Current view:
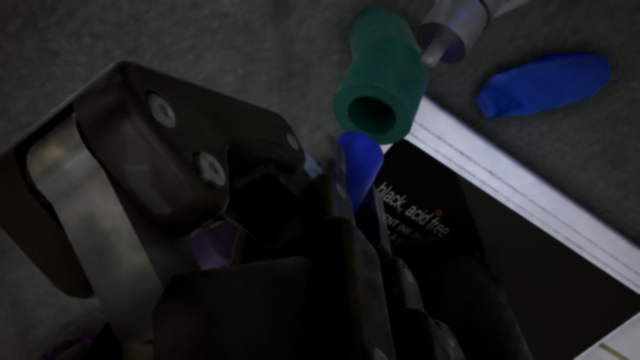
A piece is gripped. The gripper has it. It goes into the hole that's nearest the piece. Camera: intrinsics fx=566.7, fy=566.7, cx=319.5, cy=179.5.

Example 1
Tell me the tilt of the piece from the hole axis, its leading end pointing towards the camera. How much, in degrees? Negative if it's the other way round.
-4.4
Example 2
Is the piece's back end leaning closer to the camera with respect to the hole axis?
yes
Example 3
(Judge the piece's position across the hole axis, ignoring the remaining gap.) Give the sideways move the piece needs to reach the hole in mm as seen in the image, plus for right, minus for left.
-1 mm
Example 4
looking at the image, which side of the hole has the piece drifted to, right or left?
right
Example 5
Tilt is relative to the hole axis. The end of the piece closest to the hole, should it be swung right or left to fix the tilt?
It should be swung left.
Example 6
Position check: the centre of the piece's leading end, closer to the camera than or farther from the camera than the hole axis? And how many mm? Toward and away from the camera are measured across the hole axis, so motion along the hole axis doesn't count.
9 mm closer
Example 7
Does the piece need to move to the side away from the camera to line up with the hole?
Yes
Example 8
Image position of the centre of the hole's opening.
(371, 115)
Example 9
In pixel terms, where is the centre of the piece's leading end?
(358, 151)
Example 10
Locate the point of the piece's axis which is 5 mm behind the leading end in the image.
(353, 161)
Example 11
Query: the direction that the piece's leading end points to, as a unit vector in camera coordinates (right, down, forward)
[0.40, -0.66, 0.64]
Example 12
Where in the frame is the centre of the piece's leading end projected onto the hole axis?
(350, 166)
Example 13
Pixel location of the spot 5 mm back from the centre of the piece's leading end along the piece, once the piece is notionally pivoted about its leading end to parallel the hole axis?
(354, 162)
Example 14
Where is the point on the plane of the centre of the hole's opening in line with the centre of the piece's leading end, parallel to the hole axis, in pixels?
(380, 100)
